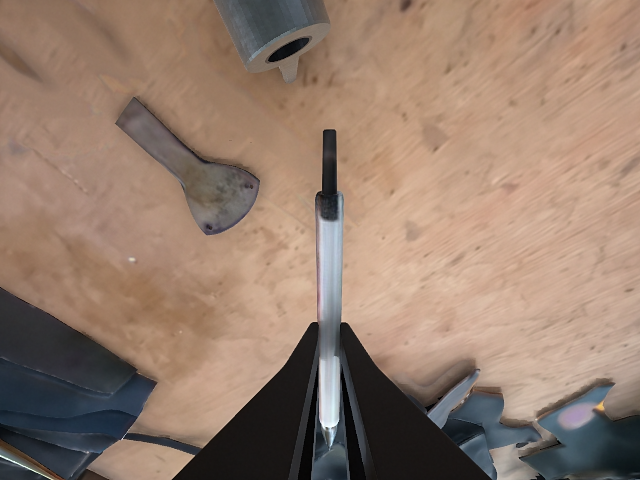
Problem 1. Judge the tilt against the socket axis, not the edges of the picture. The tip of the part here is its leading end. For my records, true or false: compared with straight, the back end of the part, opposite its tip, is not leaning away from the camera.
True

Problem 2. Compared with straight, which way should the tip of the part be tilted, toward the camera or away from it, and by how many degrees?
Toward the camera, 2°

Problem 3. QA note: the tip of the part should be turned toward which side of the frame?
Left

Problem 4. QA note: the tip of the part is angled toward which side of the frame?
Right

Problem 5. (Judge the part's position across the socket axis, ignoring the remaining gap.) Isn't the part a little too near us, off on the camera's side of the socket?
Yes

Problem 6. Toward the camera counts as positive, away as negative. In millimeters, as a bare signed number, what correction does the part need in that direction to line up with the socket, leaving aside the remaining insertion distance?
-2.9

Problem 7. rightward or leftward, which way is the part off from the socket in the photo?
rightward
